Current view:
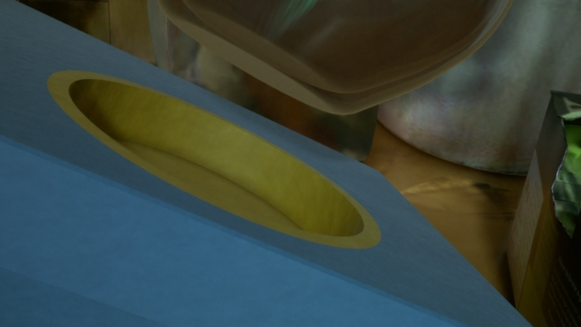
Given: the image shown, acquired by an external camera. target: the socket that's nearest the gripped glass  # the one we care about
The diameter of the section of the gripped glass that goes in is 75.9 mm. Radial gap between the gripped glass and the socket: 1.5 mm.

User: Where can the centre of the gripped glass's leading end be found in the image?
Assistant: (252, 67)
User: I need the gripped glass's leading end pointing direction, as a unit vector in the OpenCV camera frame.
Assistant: [-0.49, 0.87, 0.01]
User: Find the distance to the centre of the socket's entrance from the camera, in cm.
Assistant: 15.8 cm
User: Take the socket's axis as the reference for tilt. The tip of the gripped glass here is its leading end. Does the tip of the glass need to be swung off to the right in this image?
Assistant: Yes.
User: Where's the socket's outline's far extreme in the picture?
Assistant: (235, 126)
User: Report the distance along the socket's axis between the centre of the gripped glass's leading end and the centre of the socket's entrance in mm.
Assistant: 22.2 mm
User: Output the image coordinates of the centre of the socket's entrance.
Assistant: (224, 151)
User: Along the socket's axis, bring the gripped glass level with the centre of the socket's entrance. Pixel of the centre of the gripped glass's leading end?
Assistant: (212, 147)
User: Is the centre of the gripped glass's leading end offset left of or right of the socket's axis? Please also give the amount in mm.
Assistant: left, 3.0 mm
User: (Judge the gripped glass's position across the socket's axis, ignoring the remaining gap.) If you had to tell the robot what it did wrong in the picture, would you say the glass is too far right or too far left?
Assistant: I'd say it's too far left.
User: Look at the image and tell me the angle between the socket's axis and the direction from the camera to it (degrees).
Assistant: 77°
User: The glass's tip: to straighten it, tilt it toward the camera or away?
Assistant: Away, by 10°.
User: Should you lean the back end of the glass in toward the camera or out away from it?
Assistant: toward
